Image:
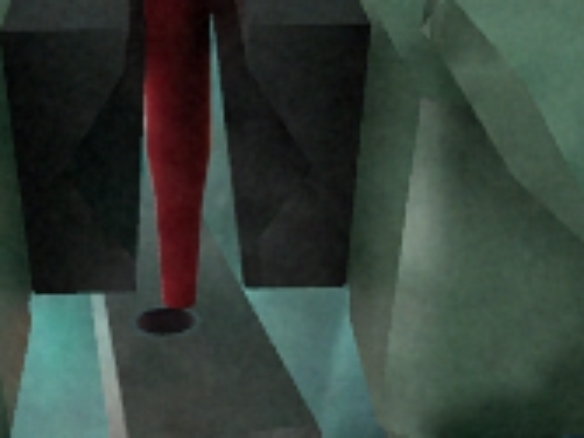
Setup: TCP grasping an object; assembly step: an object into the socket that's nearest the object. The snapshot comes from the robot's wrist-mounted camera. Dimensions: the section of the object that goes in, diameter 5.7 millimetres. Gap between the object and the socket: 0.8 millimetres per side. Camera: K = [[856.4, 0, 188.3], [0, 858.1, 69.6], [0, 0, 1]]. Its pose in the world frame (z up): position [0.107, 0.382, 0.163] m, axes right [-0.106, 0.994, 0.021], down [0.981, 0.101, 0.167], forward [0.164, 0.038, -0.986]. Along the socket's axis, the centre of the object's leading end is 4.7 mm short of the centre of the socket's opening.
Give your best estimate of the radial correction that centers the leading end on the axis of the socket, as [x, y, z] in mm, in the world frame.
[0.2, -1.8, -5.4]
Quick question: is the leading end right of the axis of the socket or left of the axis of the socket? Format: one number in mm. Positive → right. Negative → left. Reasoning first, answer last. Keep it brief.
Leading end at [179, 303], socket at [165, 320]
Gap along the axis ≈ 4.7 mm
Pushed straight in, it lands at [180, 341]
Its miss has a component of 14.5 px right
Scale that way ≈ 8.37 px/mm
Offset = 14.5 / 8.37 = 1.7 mm
=> 1.7
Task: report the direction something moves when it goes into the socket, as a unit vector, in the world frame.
[0.99, 0.13, 0.00]
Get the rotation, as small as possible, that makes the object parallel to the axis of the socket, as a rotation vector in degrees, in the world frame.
[-1, 7, 1]
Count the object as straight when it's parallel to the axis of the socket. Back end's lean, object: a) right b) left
a
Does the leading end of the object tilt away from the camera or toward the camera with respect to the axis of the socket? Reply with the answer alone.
toward
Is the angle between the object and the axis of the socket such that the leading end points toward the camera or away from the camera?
toward
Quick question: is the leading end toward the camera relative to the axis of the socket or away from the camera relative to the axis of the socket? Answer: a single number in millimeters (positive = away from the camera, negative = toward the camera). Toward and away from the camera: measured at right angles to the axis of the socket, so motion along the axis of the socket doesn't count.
-5.4
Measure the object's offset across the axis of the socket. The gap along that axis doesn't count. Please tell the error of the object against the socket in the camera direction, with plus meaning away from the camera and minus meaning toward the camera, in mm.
-5.4 mm
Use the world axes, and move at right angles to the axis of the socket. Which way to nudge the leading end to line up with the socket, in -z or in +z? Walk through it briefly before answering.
Move right ≈ -1.7 mm, along [-0.13, 0.99, -0.01]
Move away from the camera ≈ 5.4 mm, along [0.00, -0.01, -1.00]
z: -1.7 × -0.01 + 5.4 × -1.0 = -5.4 mm
=> -z
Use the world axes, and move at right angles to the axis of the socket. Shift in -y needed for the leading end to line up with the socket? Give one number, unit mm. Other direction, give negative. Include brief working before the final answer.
Move right ≈ -1.7 mm, along [-0.13, 0.99, -0.01]
Move away from the camera ≈ 5.4 mm, along [0.00, -0.01, -1.00]
y: -1.7 × 0.99 + 5.4 × -0.01 = -1.7 mm
=> 1.7
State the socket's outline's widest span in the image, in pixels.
60 px
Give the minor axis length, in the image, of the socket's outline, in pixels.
27 px
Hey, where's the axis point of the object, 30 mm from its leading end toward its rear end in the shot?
[177, 42]
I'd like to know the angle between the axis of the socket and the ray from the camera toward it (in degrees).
64°
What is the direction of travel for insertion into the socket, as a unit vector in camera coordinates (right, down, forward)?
[0.03, 0.99, 0.17]
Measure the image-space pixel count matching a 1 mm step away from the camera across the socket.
3.7
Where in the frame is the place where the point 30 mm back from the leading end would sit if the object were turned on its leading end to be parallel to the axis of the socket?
[170, 45]
